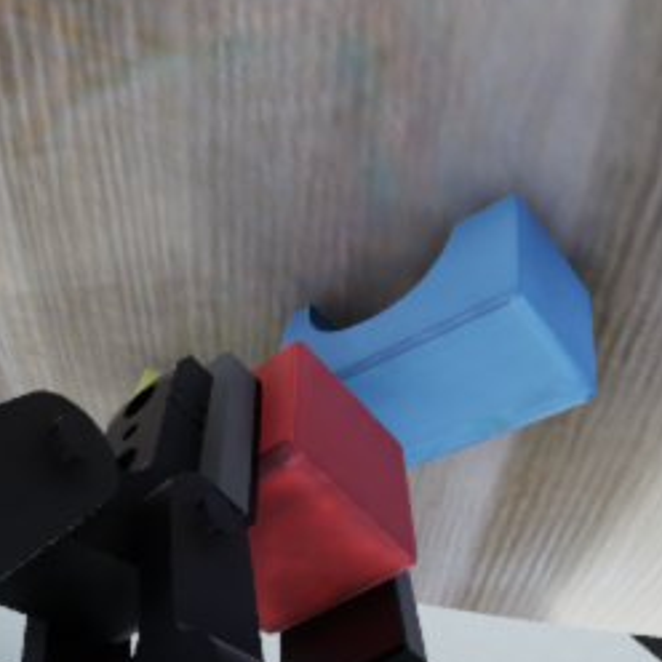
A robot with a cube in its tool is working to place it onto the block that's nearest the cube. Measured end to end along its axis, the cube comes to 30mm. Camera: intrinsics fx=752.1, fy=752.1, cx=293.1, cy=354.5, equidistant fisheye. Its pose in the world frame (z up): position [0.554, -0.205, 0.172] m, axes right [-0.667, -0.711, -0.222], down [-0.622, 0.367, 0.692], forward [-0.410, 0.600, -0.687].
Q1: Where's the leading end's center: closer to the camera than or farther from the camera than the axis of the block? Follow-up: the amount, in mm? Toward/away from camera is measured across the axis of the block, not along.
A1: 1.9 mm closer
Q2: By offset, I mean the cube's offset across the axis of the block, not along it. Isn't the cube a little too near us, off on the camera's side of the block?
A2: Yes
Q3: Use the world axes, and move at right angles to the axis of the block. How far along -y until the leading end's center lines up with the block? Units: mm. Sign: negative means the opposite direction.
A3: +13.9
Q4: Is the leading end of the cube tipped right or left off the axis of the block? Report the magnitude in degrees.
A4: 9° left
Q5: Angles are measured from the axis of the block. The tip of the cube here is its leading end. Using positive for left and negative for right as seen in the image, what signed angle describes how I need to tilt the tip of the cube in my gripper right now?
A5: -9°
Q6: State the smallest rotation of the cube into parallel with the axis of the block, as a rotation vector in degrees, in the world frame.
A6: [-17, -4, 0]
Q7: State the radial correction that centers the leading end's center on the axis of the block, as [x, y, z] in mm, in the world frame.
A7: [-18.0, -13.9, 0.0]
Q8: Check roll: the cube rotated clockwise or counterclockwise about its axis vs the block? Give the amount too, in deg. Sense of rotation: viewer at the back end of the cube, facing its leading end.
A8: 1° clockwise
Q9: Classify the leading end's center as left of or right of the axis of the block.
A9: Left
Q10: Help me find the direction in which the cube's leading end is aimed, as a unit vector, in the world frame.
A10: [-0.06, 0.30, -0.95]
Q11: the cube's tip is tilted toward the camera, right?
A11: no
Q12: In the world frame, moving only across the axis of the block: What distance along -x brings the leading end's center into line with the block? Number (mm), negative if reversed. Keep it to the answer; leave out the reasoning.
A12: +18.0
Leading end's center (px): (288, 433)
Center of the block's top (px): (420, 408)
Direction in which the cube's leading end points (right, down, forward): [0.04, -0.51, 0.86]
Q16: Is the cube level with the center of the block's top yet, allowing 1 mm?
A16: No
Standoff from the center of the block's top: 14.2 mm
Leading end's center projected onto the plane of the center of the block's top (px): (305, 376)
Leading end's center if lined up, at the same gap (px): (411, 468)
